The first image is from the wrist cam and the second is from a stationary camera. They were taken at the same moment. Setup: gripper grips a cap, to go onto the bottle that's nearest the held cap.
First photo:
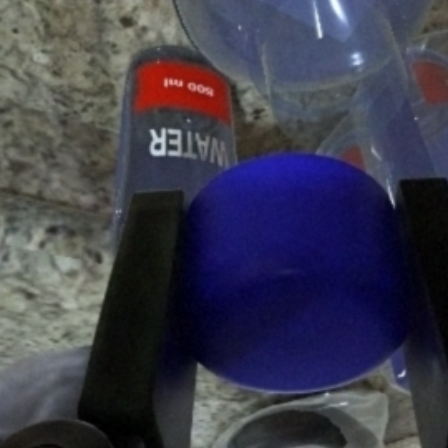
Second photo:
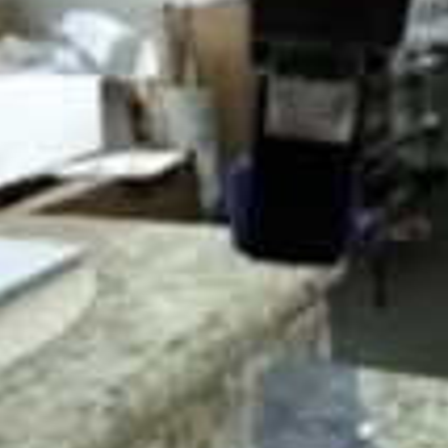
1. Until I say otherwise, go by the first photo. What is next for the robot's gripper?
Swing the cap's rear end 4 degrees right and 3 degrees away from the camera, pivoting on its leading end. Shift the cap 11.9 mm right and 2.0 mm away from the camera. Then slide it straight on.
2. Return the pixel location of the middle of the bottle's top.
[338, 96]
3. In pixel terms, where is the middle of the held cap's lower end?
[291, 231]
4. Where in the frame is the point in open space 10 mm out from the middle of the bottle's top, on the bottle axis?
[347, 132]
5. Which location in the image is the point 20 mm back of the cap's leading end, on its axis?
[298, 347]
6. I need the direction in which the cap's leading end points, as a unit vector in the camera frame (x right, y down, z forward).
[-0.07, -0.74, 0.67]
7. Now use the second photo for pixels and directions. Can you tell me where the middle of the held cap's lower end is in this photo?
[295, 242]
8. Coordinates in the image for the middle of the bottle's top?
[306, 377]
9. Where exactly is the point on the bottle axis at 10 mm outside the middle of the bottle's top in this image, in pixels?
[303, 340]
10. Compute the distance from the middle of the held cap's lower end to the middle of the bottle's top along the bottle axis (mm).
30.5 mm
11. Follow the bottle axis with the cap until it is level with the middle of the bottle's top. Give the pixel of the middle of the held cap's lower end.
[305, 357]
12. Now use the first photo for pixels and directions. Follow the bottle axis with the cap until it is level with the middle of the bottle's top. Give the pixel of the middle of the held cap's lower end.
[271, 101]
